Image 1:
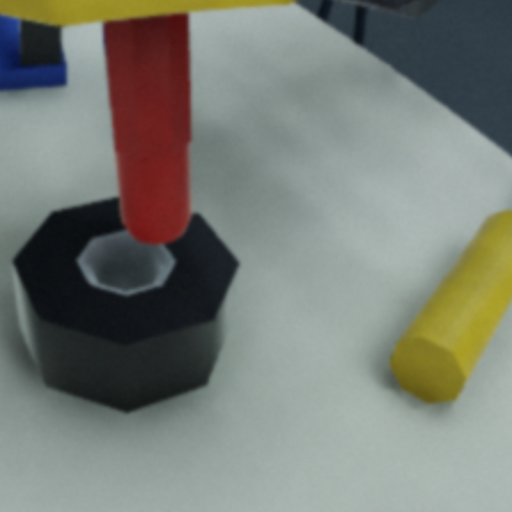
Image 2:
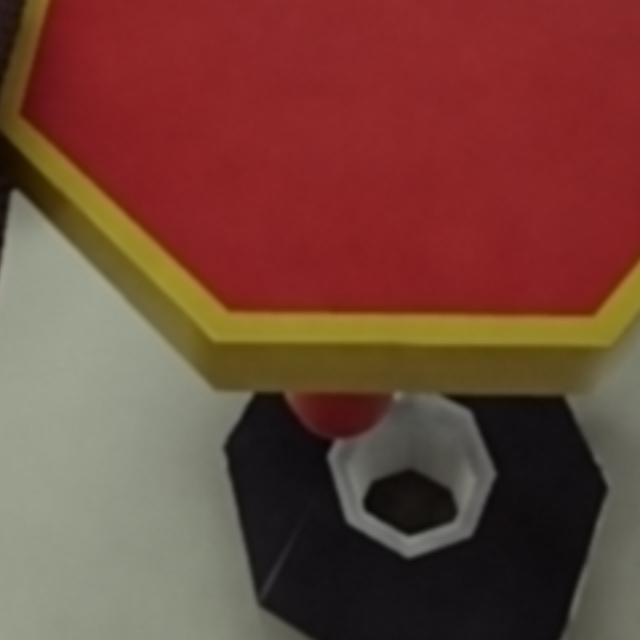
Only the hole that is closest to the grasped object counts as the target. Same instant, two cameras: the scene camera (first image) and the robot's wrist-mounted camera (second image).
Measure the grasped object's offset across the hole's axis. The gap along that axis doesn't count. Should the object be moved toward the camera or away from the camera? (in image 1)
away from the camera
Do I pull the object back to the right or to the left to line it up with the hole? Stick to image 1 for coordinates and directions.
left
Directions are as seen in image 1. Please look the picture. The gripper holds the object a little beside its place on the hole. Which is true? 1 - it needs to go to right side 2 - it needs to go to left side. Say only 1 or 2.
2
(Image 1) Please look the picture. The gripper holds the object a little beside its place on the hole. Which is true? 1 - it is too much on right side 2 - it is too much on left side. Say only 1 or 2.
1
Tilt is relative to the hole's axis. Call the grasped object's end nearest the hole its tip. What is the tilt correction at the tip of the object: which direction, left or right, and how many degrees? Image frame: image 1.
Left, 6°
